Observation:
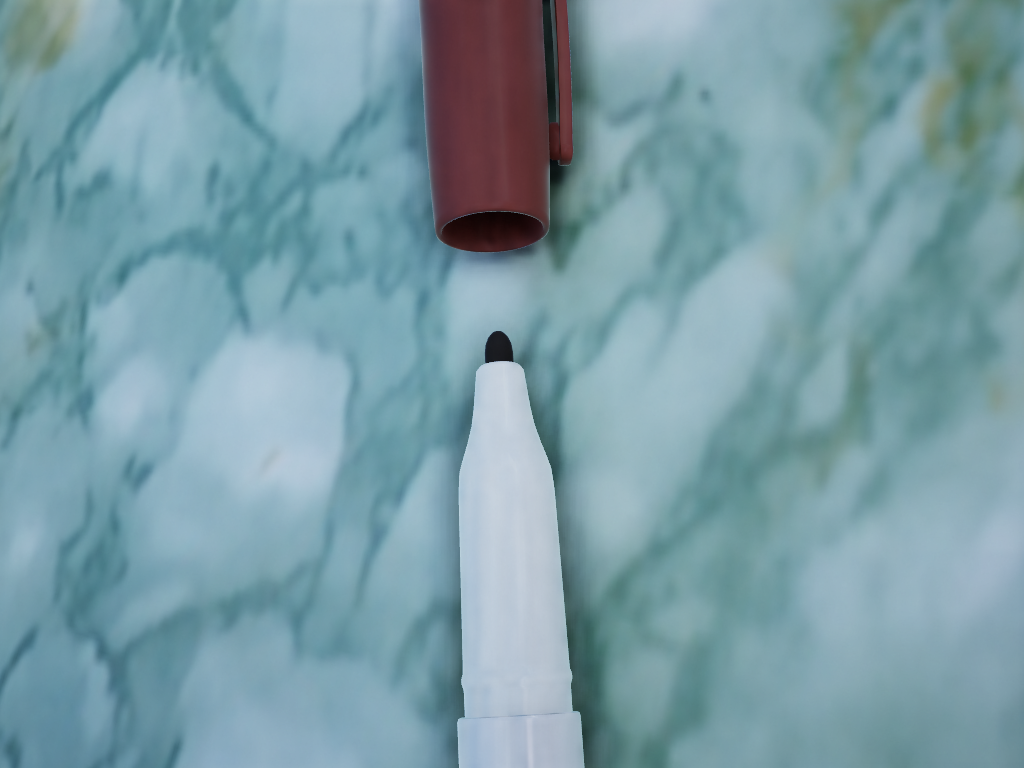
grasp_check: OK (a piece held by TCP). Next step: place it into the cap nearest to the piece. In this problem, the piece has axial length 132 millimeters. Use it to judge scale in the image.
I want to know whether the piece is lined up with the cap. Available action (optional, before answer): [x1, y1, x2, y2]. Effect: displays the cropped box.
[190, 178, 780, 768]
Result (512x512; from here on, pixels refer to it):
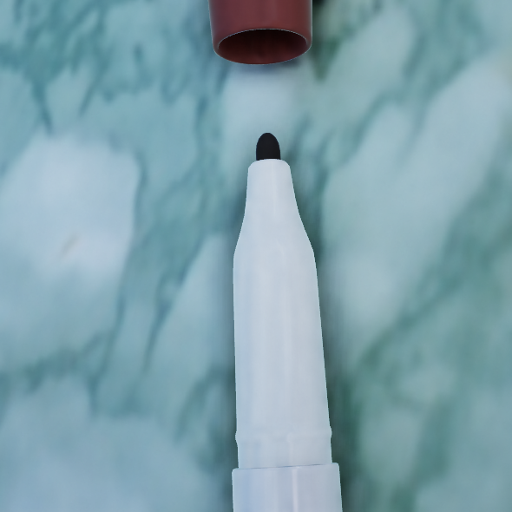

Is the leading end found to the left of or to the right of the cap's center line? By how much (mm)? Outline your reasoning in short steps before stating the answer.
Leading end at (267, 132), cap at (262, 47)
Gap along the axis ≈ 10.2 mm
Pushed straight in, it lands at (262, 39)
Its miss has a component of 0.2 px to the left
Scale that way ≈ 9.51 px/mm
Offset = 0.2 / 9.51 = 0.0 mm
=> 0.0 mm

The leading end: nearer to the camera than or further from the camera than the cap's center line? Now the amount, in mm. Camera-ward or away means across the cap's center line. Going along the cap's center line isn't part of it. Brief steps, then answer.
Leading end at (267, 132), cap at (262, 47)
Gap along the axis ≈ 10.2 mm
Pushed straight in, it lands at (262, 39)
Its miss has a component of 7.9 px nearer to the camera
Scale that way ≈ 3.69 px/mm
Offset = 7.9 / 3.69 = 2.1 mm
=> 2.1 mm nearer

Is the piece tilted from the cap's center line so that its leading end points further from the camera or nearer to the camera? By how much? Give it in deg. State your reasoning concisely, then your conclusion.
If it were straight, the piece would be seen about 72° from end-on
It's seen about 72° from end-on
Its tail end leans 72 - 72 = 0°
=> 0°

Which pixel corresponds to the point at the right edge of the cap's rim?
(306, 44)

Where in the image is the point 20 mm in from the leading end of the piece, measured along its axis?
(277, 330)

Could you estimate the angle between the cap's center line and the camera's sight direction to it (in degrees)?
68

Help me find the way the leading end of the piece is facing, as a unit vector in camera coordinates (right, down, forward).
[-0.06, -0.96, 0.26]

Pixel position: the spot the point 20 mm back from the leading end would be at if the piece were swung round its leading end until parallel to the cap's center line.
(277, 330)
